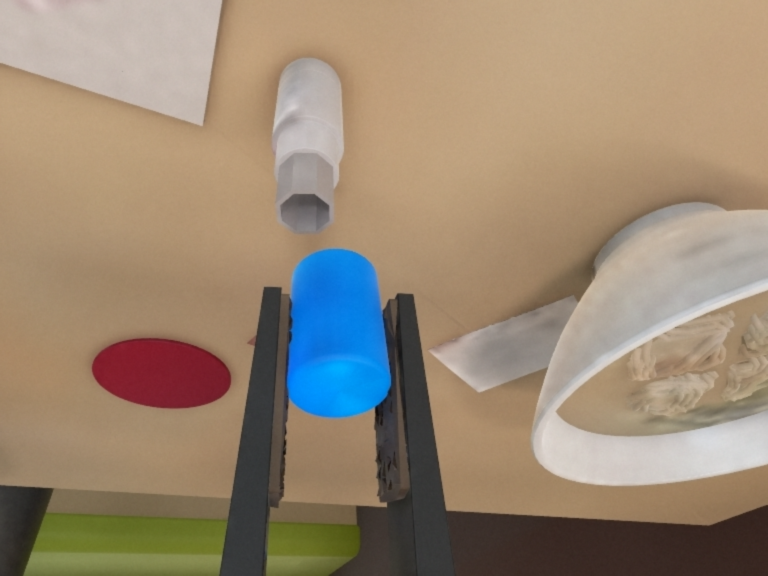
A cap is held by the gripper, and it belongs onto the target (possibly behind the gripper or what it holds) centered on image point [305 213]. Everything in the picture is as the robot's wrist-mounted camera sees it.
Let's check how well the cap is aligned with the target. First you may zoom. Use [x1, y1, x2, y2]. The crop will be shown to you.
[190, 100, 530, 440]
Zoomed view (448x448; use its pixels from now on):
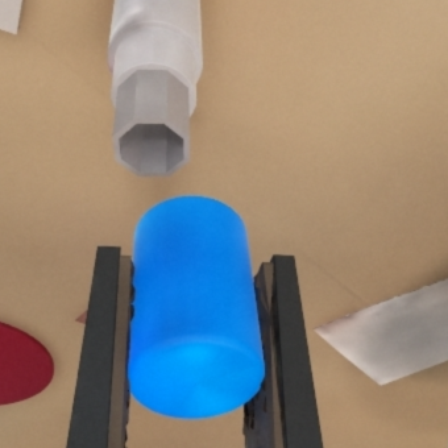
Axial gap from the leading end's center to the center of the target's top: 25.6 mm
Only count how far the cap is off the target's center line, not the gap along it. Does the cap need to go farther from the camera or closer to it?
Closer to the camera, by 2.9 mm.
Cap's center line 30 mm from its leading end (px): (195, 350)
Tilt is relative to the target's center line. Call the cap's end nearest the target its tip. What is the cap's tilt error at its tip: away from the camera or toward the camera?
The tip is off by 5.8° away from the camera.
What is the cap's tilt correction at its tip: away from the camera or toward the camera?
The tip needs 5.8° toward the camera.
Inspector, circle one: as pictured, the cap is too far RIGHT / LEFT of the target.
Right
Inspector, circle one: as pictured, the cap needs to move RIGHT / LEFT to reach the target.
Left
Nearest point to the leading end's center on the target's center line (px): (148, 229)
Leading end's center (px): (191, 238)
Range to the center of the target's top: 15.6 cm
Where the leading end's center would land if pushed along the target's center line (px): (189, 159)
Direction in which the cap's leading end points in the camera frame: [-0.10, -0.68, 0.72]
